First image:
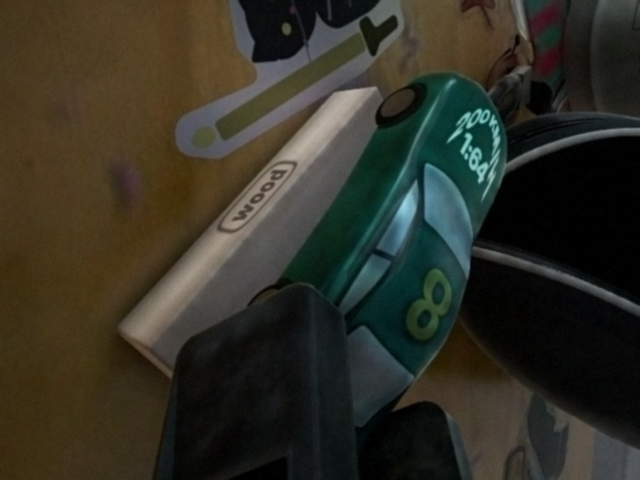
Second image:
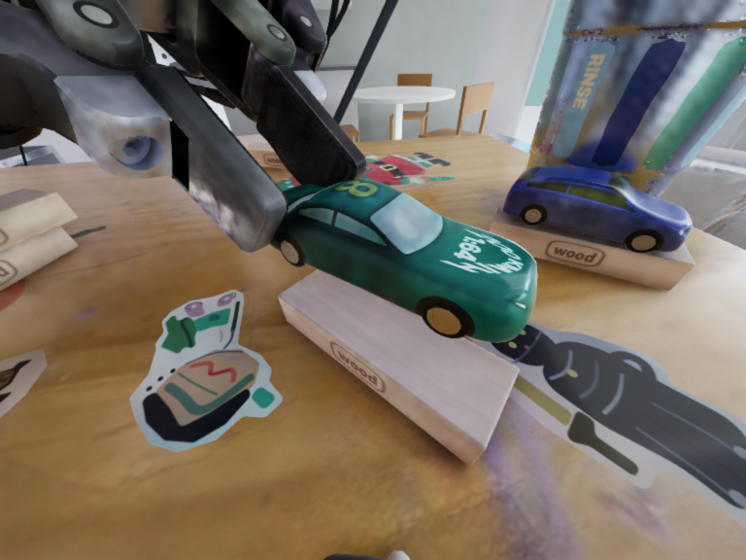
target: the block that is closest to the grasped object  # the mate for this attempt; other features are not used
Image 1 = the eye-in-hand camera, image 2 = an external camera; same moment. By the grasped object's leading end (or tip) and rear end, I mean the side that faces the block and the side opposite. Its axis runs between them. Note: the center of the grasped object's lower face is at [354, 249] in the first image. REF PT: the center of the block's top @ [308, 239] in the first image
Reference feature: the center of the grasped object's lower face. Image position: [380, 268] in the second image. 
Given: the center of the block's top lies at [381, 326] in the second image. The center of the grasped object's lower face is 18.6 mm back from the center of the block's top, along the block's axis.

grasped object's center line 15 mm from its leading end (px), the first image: [422, 258]
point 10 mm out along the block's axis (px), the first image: [342, 245]
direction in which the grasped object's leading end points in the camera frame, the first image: [-0.66, -0.08, 0.75]
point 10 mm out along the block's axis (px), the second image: [381, 303]
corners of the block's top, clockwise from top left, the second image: [275, 295], [327, 261], [521, 367], [485, 451]
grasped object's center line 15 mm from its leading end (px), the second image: [381, 218]
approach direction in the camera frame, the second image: [0.02, 0.75, 0.66]
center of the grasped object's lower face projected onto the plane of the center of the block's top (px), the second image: [380, 312]
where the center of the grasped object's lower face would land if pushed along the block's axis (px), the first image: [288, 238]
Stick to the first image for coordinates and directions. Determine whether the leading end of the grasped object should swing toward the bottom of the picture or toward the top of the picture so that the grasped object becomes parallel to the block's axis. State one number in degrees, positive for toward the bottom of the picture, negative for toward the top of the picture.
-1
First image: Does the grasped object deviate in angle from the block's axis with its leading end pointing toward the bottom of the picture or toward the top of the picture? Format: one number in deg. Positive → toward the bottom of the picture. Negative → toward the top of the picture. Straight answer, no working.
+1
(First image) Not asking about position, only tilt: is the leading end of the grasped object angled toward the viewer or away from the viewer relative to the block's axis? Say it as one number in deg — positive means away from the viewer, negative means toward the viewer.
+2
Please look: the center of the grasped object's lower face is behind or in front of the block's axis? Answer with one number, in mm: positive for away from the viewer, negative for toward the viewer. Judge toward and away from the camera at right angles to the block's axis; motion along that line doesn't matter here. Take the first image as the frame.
-5.5
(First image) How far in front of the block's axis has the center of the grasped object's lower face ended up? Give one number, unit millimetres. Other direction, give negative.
+5.5
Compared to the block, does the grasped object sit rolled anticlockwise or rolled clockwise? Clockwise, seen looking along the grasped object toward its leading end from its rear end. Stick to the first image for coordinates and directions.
anticlockwise
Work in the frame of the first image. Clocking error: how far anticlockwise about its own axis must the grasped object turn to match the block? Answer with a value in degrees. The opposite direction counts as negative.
-6
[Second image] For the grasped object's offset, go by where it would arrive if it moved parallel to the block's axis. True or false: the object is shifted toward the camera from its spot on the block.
False
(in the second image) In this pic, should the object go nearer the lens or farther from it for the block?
Nearer
